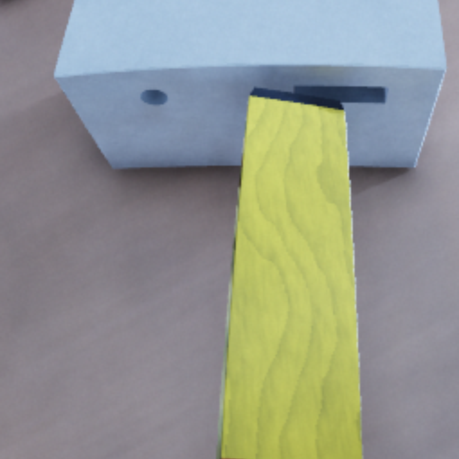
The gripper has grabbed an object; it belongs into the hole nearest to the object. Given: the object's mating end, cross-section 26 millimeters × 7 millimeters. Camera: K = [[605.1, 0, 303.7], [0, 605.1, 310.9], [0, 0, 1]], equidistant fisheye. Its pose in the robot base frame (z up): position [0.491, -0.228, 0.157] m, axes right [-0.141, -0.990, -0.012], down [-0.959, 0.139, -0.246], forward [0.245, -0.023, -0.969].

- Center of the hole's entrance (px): (340, 94)
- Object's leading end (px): (297, 94)
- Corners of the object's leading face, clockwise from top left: (253, 85), (341, 99), (339, 103), (252, 90)
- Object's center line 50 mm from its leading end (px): (292, 247)
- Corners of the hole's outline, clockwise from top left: (292, 85), (388, 87), (385, 103), (293, 101)
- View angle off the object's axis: 42.7°
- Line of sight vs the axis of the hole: 55.2°
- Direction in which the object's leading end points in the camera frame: [0.02, -0.89, 0.45]
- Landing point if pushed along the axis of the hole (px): (297, 72)
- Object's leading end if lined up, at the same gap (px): (340, 115)
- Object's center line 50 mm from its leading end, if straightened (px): (292, 267)

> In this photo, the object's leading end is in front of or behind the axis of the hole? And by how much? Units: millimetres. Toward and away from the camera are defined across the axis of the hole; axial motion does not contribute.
In front, 10.6 mm

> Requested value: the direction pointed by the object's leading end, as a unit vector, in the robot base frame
[0.96, -0.15, -0.22]

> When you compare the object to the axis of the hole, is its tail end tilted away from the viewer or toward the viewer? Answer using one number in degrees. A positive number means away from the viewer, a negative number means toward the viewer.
-12.6

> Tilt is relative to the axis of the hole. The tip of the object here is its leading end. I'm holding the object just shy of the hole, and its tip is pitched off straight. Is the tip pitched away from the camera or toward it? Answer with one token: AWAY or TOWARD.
AWAY

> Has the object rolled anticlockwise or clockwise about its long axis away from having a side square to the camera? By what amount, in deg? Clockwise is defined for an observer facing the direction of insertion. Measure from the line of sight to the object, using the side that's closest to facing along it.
Clockwise, 9.9°

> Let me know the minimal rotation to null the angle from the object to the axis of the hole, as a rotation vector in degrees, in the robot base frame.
[-2, -12, 0]

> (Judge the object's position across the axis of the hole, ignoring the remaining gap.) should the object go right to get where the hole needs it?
yes

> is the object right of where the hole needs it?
no

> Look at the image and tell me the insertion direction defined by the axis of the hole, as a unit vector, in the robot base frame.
[0.99, -0.16, 0.00]

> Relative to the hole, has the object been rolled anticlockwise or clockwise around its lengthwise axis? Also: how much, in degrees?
Clockwise, 12.5°

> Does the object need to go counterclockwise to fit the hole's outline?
Yes
